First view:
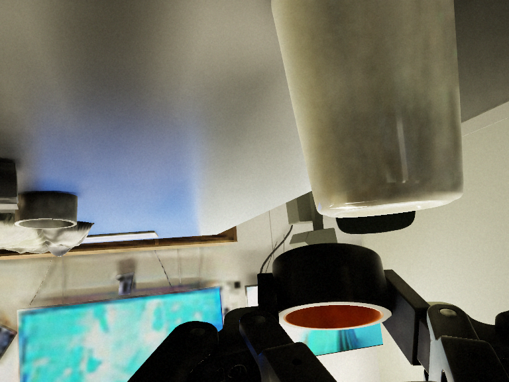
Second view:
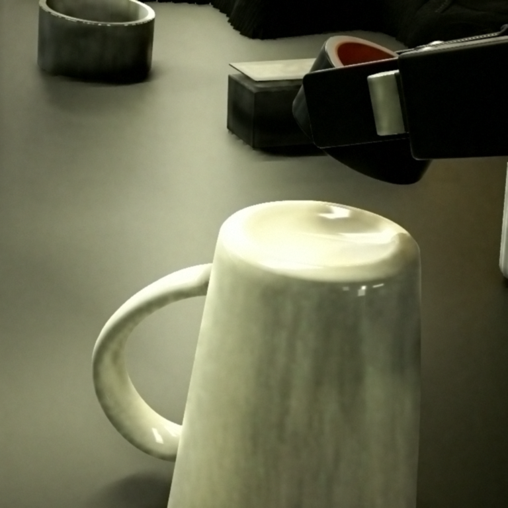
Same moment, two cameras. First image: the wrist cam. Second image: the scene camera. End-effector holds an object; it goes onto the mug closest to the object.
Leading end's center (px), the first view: [325, 264]
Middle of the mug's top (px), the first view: [386, 209]
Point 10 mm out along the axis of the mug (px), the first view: [390, 233]
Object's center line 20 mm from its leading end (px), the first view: [329, 310]
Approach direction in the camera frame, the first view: [-0.08, -0.98, 0.17]
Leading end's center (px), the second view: [358, 139]
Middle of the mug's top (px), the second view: [320, 231]
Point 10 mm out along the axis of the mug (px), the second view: [323, 200]
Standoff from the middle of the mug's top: 21 mm
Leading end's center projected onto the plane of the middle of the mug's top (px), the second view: [350, 201]
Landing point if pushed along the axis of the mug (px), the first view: [319, 216]
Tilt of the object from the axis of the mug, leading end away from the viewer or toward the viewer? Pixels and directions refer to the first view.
Away
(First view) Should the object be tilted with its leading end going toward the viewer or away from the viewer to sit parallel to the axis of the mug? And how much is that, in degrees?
Toward, 23.1°
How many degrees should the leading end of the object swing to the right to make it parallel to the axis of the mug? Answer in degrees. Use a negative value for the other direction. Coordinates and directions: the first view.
0.9
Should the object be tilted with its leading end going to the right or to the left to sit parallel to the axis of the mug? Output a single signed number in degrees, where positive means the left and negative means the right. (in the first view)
-0.9
